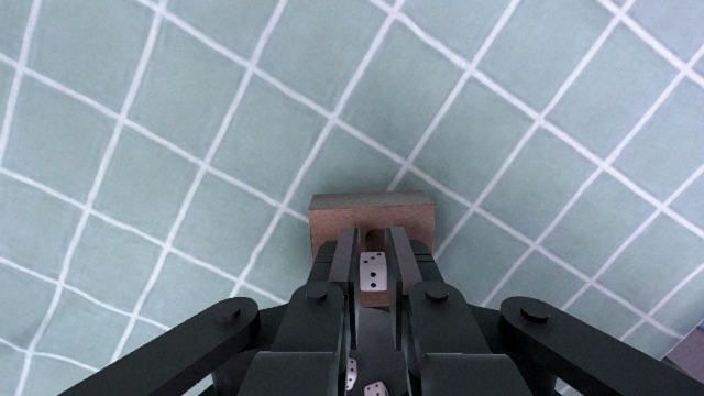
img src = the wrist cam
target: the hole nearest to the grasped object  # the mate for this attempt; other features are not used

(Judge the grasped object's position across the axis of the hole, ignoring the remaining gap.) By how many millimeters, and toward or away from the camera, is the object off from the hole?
2.2 mm away from the camera.
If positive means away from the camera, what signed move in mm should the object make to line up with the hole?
-2.2 mm
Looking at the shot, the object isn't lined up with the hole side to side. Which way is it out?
Left
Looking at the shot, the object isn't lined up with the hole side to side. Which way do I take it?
Right
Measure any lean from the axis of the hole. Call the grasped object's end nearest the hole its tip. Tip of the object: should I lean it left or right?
Left.
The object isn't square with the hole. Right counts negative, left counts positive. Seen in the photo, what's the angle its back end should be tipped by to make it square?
-5°
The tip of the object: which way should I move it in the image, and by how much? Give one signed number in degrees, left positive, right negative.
5°
